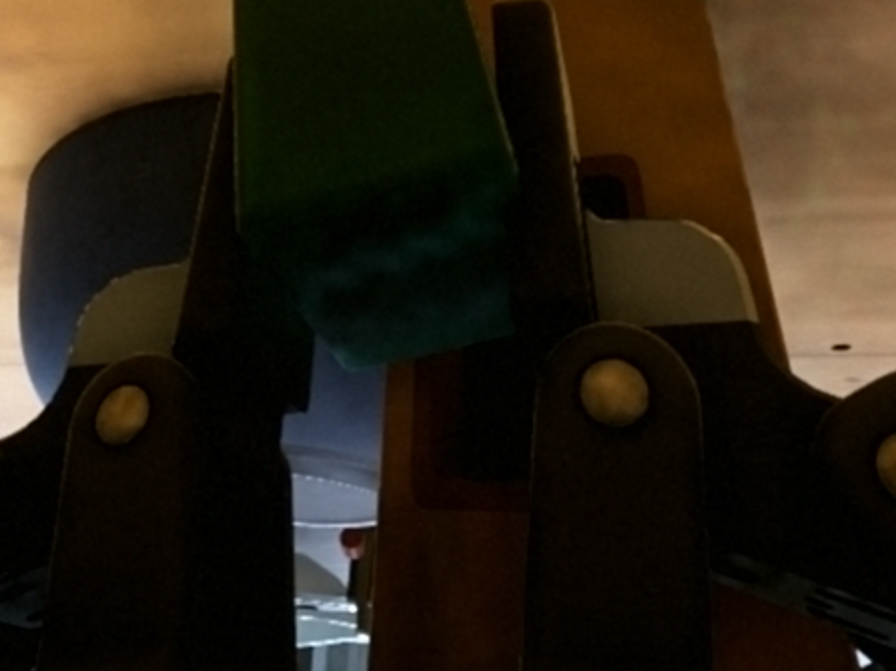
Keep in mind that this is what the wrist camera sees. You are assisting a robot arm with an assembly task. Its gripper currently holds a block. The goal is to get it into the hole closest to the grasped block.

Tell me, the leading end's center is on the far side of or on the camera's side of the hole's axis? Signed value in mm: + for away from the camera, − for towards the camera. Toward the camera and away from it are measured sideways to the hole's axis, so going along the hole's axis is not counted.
+13.0
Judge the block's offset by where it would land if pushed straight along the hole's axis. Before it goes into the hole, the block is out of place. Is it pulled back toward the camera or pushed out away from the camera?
Pushed out
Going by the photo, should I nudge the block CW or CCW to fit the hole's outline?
Nudge it 11.7° CW.
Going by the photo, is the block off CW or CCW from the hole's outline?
It's off 11.7° CCW.
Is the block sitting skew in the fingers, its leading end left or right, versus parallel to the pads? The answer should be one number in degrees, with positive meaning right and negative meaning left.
-1.3
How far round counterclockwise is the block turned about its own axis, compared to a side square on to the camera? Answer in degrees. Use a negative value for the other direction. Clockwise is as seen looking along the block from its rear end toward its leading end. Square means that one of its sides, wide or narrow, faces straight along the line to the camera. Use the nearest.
-11.4
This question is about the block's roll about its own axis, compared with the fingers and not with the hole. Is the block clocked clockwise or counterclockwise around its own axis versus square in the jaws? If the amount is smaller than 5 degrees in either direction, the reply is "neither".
Counterclockwise
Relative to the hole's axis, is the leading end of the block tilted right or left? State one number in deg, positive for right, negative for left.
-1.0
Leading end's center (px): (422, 210)
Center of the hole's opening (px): (533, 314)
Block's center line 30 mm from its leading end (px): (362, 73)
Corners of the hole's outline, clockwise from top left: (436, 188), (623, 173), (663, 482), (427, 479)
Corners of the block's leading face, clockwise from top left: (318, 119), (485, 74), (557, 330), (345, 378)
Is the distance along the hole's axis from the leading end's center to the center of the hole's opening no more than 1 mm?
No
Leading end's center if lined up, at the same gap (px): (518, 272)
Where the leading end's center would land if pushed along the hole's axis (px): (443, 254)
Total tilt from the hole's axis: 1.0 degrees
